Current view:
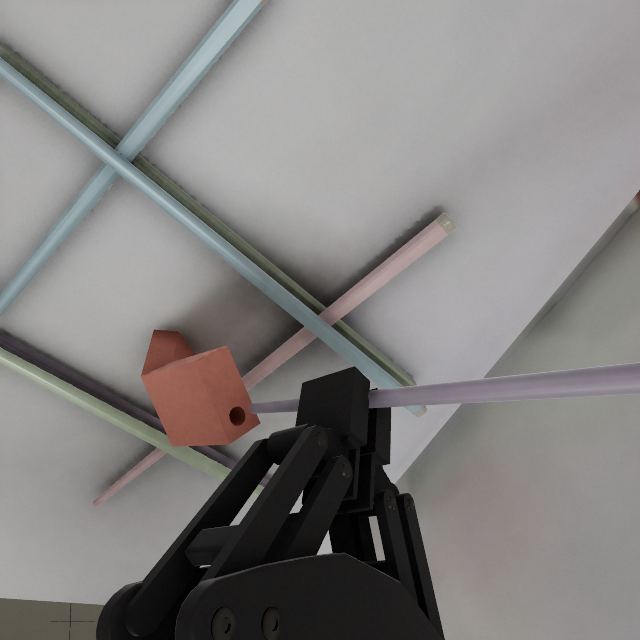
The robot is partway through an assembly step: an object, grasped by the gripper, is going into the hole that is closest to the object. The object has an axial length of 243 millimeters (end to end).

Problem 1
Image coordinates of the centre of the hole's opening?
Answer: [237, 416]
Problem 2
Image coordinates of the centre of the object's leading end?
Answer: [250, 408]
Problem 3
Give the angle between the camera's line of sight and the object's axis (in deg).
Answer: 41.7 deg
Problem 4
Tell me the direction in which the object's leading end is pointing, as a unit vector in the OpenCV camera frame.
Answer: [-0.76, 0.17, 0.63]
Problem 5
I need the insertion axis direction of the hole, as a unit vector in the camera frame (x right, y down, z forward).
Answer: [-0.68, 0.20, 0.70]
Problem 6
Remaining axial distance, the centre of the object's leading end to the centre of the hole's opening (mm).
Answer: 8.3 mm
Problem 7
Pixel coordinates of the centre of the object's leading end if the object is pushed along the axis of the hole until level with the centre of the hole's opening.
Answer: [237, 410]
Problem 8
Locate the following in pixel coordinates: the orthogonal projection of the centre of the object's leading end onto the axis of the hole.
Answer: [251, 414]
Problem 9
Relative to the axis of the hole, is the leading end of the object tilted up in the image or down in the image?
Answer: up
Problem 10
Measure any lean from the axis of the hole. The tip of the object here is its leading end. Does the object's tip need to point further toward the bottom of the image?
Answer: Yes
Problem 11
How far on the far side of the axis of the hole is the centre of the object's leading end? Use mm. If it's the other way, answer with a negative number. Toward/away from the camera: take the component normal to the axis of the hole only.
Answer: 0.1
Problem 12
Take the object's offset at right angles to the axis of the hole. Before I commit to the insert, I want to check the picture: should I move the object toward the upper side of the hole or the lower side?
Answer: Move it toward the lower side in the picture.
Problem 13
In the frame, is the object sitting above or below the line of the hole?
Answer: Above
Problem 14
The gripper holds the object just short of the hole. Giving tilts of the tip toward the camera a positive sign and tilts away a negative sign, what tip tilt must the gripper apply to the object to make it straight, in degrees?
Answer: -6.3°
